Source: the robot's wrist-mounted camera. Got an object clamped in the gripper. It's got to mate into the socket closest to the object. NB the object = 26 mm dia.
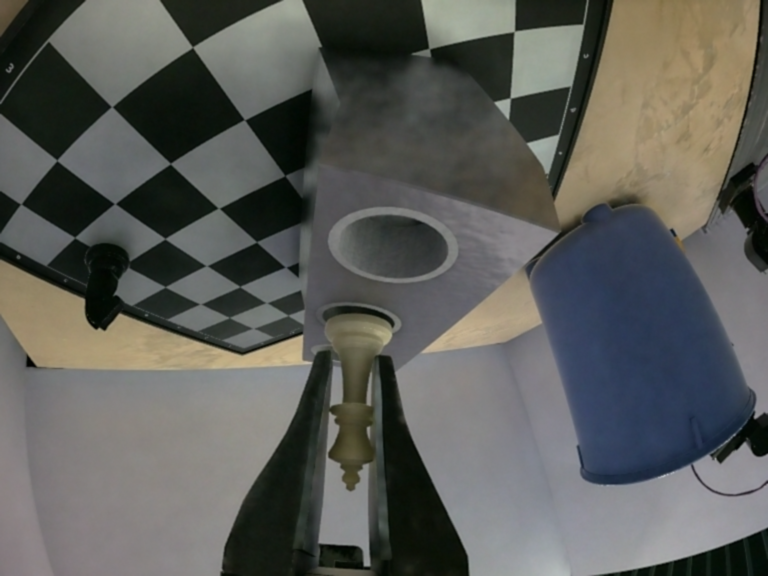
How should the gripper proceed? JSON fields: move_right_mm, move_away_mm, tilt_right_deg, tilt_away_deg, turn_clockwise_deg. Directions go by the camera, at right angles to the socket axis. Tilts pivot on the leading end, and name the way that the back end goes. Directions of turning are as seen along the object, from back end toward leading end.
{"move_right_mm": -0.4, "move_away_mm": 0.4, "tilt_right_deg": -4, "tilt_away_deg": 2, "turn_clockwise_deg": 0}
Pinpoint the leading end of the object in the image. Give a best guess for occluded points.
(358, 327)
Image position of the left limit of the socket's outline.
(322, 316)
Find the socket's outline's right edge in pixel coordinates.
(394, 326)
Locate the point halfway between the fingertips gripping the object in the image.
(356, 369)
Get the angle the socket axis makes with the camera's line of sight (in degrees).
68°
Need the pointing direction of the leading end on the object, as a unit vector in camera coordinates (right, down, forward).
[0.02, -0.87, 0.49]
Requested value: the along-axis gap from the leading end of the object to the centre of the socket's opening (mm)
3 mm
